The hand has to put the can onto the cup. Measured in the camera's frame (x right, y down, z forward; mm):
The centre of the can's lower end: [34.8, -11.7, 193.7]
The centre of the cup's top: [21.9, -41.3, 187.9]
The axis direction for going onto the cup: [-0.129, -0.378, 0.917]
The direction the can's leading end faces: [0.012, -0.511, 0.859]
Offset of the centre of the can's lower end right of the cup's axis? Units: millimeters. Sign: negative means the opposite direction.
12.0
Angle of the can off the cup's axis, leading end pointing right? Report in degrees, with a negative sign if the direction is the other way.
8.0
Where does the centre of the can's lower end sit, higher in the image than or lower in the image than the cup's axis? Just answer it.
Lower
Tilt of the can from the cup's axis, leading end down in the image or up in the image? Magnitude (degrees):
Up, 8.3°
